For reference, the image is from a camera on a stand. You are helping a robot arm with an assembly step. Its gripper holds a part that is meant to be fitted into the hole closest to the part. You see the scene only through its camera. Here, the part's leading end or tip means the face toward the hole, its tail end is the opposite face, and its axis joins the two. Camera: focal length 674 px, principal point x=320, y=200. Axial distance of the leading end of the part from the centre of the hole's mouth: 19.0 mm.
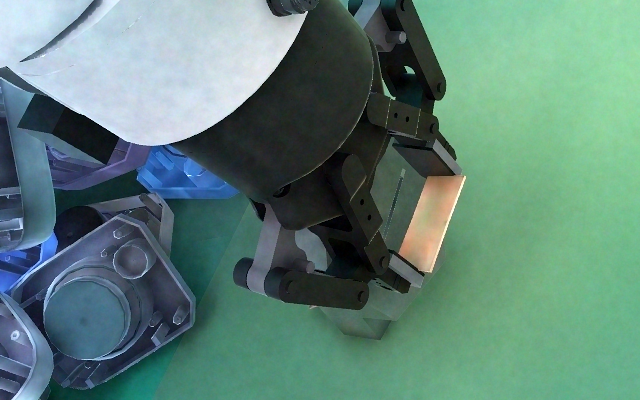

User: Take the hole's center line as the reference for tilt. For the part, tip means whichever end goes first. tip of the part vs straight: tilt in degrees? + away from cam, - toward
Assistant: +7°
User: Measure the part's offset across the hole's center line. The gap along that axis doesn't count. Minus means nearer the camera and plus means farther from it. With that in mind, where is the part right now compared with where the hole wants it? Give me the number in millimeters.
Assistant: -4.2 mm
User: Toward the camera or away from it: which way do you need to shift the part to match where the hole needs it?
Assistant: Away
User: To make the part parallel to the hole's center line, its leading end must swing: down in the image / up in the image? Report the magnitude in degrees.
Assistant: down, 3 deg
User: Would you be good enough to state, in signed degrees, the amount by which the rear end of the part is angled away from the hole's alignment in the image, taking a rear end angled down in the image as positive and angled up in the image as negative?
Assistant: +3°
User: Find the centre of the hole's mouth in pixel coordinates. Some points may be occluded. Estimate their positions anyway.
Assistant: x=389, y=220
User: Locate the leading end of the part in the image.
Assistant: x=411, y=220
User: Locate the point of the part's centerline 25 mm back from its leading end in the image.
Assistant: x=447, y=221
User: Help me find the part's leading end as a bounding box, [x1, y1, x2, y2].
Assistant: [393, 176, 429, 265]
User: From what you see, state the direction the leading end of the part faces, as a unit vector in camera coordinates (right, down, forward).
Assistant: [-0.58, 0.00, 0.82]
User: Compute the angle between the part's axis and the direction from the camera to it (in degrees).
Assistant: 43 deg
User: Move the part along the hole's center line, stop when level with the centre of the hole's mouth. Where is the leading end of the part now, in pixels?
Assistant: x=383, y=221
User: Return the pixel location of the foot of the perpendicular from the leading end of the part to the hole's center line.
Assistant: x=416, y=218
